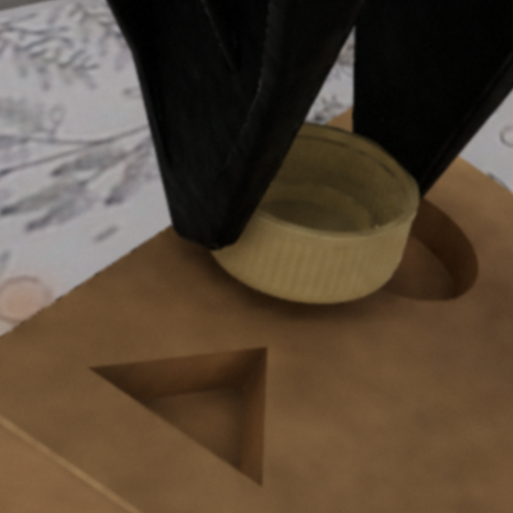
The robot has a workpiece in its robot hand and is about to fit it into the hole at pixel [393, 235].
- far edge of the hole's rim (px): [416, 193]
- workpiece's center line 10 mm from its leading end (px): [315, 195]
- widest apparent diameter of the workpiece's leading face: 195 px
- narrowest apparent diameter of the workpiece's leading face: 112 px
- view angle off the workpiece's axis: 54 deg
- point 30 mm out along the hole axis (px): [473, 101]
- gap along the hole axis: 5 mm
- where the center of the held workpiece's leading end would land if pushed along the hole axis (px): [289, 269]

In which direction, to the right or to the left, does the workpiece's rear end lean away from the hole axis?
left

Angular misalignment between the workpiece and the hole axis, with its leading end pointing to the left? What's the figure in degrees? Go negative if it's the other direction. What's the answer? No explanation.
-12

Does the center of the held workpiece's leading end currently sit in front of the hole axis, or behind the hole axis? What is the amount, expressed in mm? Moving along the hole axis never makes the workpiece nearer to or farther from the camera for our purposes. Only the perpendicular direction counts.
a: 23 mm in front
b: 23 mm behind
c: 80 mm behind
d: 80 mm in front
a

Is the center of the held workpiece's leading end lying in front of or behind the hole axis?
in front

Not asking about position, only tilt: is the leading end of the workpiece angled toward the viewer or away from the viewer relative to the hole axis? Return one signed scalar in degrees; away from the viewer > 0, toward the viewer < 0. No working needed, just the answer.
3

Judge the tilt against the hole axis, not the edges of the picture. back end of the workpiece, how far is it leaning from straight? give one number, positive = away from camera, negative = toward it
-3°
